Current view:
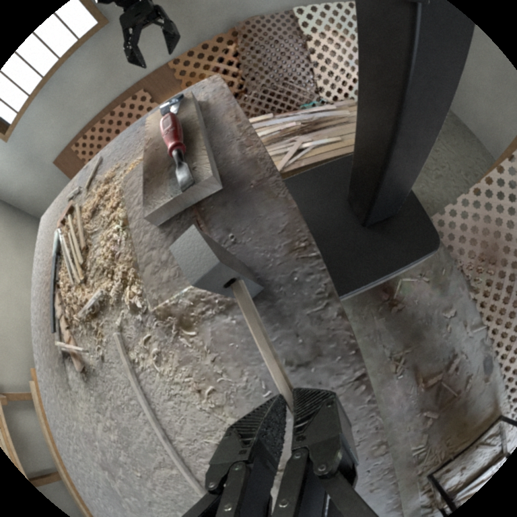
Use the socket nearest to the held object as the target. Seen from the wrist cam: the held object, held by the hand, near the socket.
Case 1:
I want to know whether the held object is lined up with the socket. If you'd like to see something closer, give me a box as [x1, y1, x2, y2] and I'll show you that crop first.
[200, 250, 300, 350]
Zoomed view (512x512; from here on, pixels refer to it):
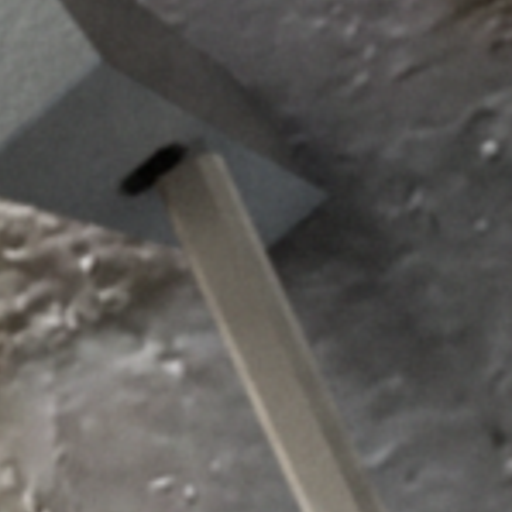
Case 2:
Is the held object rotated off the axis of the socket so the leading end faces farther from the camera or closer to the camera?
Closer
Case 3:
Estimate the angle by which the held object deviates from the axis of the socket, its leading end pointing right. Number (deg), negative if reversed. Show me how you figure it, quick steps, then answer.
Leading end at [188, 170]
50 mm back along its center line: [324, 468]
If it were straight, that would be at [388, 428]
The difference has a component of 75.3 px left
At about 6.88 px/mm, that's 75.3 / 6.88 = 10.9 mm
Its back end leans asin(10.9 / 50) = 13° that way, so its leading end points right
So: 13
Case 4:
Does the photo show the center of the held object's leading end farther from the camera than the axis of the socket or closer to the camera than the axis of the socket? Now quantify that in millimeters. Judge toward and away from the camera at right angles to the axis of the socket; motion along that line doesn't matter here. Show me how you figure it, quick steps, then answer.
Leading end at [188, 170], socket at [152, 170]
Gap along the axis ≈ 2.7 mm
Pushed straight in, it lands at [178, 157]
Its miss has a component of 4.8 px farther from the camera
Scale that way ≈ 2.41 px/mm
Offset = 4.8 / 2.41 = 2.0 mm
So: Farther, 2.0 mm
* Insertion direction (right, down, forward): [-0.60, -0.71, 0.38]
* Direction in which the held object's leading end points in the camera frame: [-0.42, -0.85, 0.31]
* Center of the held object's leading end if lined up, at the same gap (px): [162, 183]
